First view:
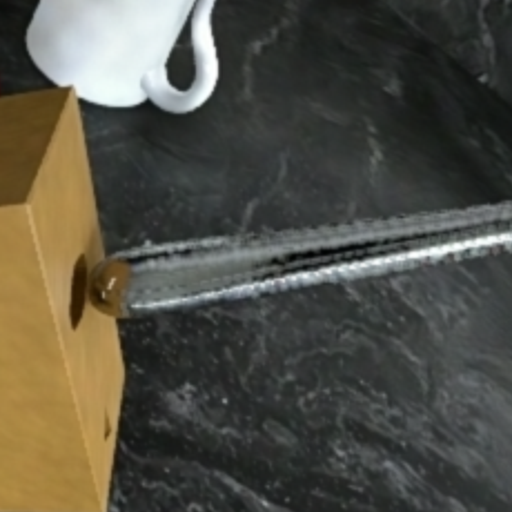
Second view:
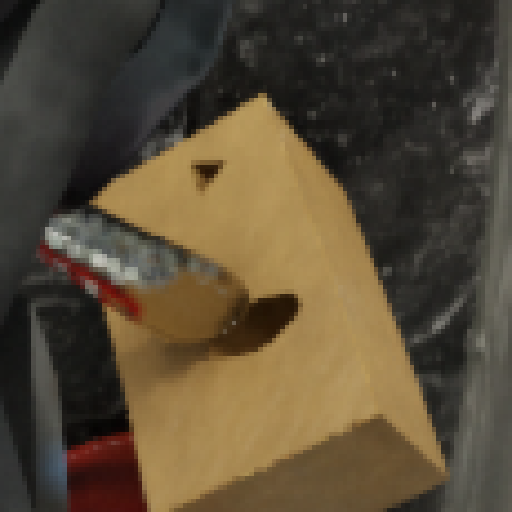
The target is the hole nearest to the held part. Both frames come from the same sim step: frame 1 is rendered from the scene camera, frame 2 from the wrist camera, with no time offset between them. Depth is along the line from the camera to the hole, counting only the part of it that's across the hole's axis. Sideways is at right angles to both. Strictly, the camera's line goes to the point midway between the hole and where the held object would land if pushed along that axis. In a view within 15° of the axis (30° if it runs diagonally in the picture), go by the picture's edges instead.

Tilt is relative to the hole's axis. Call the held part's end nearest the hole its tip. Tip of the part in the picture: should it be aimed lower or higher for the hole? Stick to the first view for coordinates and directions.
higher

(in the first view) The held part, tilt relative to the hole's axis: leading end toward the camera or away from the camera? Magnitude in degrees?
5 degrees toward

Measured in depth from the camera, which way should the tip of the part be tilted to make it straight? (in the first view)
Away from the camera

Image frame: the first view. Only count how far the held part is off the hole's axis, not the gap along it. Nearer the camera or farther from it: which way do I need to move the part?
Nearer the camera.

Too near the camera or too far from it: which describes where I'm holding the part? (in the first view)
Too far from it.
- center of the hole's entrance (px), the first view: (78, 290)
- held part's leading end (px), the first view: (86, 289)
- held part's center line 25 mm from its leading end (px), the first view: (200, 272)
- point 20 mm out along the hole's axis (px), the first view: (172, 283)
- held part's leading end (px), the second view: (226, 322)
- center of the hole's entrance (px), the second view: (253, 326)
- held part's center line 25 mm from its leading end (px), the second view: (166, 289)
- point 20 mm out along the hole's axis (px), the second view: (216, 293)
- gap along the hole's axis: 0.4 mm
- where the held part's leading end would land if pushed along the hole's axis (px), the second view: (227, 323)
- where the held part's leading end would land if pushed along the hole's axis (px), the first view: (85, 289)

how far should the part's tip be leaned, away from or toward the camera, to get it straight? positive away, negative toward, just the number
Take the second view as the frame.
+2°
